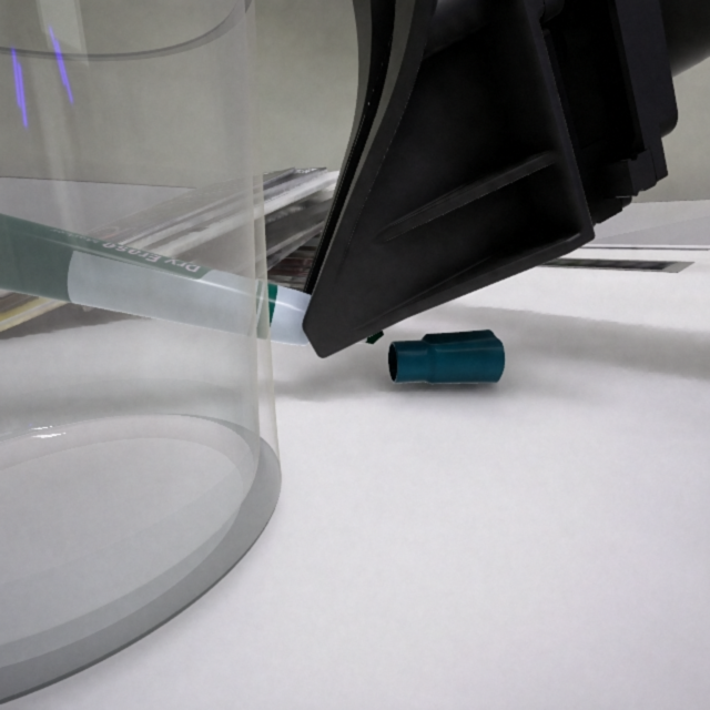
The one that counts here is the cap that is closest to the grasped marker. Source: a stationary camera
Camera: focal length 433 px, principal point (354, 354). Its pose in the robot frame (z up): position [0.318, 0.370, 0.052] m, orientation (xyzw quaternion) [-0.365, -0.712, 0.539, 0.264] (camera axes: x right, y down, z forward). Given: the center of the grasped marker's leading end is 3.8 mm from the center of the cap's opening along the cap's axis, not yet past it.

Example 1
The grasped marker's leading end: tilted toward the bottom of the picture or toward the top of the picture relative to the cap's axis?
Down

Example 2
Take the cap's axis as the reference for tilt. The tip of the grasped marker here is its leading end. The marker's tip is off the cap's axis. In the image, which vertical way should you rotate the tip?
Up

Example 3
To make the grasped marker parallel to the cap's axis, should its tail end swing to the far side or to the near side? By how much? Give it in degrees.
Far side, 8.3°

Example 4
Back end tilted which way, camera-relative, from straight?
Toward the camera.

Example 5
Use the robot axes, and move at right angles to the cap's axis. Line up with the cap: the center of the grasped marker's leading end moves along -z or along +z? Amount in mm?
-z, 9.2 mm

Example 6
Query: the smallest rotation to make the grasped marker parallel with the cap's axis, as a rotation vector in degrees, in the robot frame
[11, 11, -4]

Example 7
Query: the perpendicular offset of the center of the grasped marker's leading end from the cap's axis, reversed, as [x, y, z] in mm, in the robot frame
[0.4, 0.2, -9.2]

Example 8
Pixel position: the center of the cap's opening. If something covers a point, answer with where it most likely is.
(392, 362)

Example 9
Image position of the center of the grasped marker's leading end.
(381, 335)

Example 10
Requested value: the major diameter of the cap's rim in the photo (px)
37 px

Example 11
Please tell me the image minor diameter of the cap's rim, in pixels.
9 px

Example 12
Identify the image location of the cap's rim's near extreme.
(397, 362)

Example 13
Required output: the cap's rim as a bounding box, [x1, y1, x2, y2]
[388, 343, 397, 381]

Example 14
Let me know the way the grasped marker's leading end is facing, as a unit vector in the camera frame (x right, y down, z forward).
[0.94, 0.20, 0.28]

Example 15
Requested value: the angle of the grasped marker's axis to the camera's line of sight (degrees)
71.0°
